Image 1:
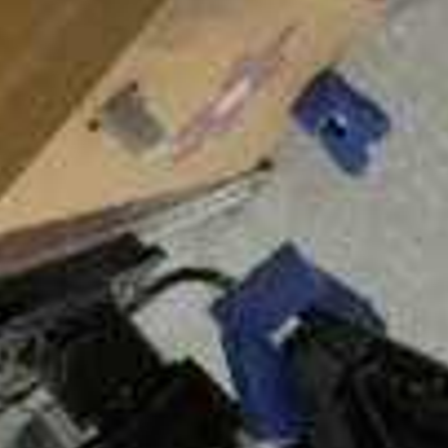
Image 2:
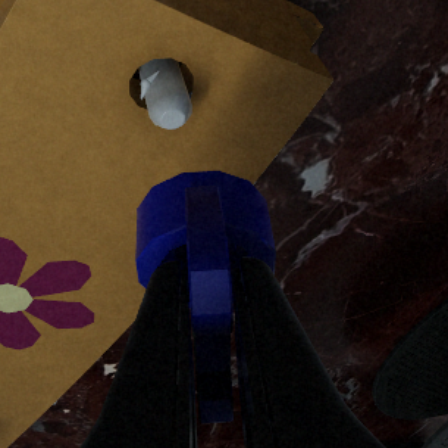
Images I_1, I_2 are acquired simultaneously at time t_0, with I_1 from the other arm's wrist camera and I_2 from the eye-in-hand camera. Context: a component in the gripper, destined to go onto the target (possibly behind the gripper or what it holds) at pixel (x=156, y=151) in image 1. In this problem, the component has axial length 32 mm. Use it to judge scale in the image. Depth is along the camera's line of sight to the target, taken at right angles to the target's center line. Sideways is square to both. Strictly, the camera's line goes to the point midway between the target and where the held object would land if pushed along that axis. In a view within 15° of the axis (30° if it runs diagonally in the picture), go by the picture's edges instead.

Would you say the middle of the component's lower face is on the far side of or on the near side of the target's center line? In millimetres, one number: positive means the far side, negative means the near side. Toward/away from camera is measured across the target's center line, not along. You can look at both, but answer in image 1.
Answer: -2

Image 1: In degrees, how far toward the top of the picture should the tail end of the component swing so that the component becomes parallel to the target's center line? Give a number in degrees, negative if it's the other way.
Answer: +5

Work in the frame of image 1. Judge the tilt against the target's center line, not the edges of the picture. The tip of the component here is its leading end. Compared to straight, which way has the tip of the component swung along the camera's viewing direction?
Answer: Toward the camera

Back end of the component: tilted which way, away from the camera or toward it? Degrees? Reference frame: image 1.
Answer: Away from the camera, 7°
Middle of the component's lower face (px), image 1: [247, 273]
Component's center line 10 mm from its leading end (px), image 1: [276, 312]
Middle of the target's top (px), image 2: [173, 119]
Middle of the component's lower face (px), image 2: [202, 214]
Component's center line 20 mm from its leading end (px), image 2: [209, 308]
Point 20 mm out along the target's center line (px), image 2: [191, 183]
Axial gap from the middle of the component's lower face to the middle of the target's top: 32 mm
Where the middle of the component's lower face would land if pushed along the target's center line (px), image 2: [170, 105]
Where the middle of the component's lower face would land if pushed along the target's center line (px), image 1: [143, 161]
